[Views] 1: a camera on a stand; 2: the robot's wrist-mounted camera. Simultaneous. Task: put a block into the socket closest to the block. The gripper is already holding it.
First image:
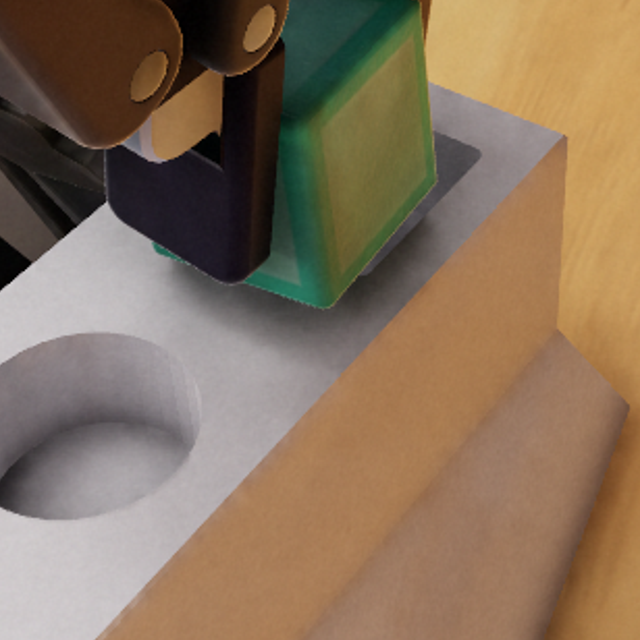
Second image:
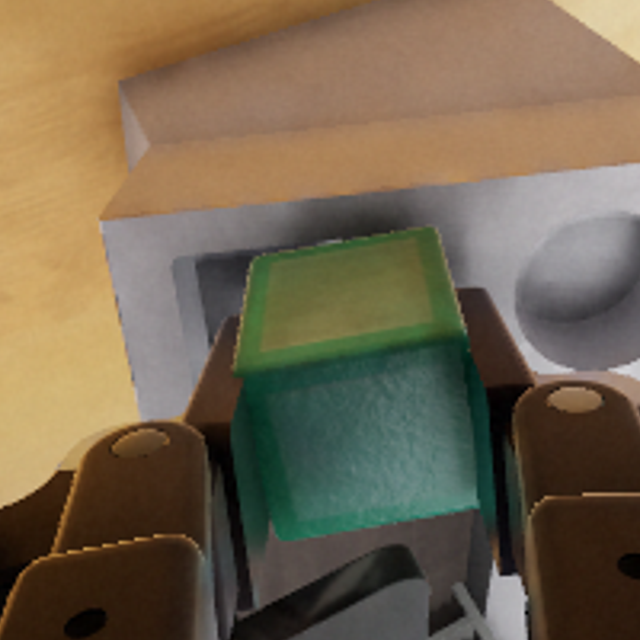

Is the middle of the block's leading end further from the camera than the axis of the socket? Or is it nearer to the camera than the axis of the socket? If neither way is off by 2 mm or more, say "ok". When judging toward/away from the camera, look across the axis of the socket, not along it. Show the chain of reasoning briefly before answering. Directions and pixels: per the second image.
The second image: leading end at [358, 315], socket at [278, 330]
The first image: leading end at [297, 218], socket at [339, 175]
Let g be the gap along the axis, d the offset away from the second image's camera, and s the offset to the right in the second image
s ≈ 12.5 mm
In the second image it looks -3.3 mm out along the axis: 0.48 g + 0.87 d - 0.08 s = -3.3
In the first image it looks -5.3 mm out along the axis: 0.76 g + 0.47 d - 0.46 s = -5.3
Solving: g = 3.4 mm, d = -4.5 mm
So: nearer
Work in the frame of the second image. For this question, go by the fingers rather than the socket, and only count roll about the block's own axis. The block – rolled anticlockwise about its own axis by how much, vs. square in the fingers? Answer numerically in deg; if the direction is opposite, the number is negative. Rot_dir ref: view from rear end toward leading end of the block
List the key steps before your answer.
Across its leading end, its midline runs from [267, 331] to [448, 299]
Square in the fingers, that would run from [266, 324] to [449, 306]
So it's rolled about 5° anticlockwise
So: 5
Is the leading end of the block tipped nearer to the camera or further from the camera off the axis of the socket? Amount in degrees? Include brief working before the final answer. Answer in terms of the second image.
If it were straight, the block would be seen about 28° from end-on
It's seen about 33° from end-on
Its rear end leans 33 - 28 = 5° further from the camera, so its leading end points nearer to the camera
So: nearer, 5°
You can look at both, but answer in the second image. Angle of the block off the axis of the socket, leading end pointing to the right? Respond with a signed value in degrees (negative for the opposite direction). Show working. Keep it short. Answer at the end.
Leading end at [358, 315]
20 mm back along its center line: [364, 397]
If it were straight, that would be at [364, 386]
The difference has a component of 0.5 px to the right
At about 7.52 px/mm, that's 0.5 / 7.52 = 0.1 mm
Its rear end leans asin(0.1 / 20) = 0° that way
So: 0
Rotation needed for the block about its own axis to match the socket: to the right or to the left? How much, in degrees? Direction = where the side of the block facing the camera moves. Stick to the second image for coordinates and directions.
right, 4°
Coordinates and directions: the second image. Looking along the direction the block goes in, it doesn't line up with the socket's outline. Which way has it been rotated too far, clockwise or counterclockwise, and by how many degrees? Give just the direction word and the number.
counterclockwise 4
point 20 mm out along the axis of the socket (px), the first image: [332, 58]
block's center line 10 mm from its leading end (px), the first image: [288, 157]
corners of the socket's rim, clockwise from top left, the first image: [188, 198], [319, 83], [486, 152], [362, 279]
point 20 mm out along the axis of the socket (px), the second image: [270, 401]
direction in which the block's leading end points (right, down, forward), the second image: [-0.07, -0.37, 0.93]
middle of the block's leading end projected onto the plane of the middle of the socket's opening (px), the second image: [357, 305]
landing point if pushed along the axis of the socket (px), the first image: [299, 236]
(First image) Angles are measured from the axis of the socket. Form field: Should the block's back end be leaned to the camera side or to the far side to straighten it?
The back end should be leaned 3° to the camera side.
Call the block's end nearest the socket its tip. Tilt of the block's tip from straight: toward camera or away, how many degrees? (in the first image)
Toward, 3°
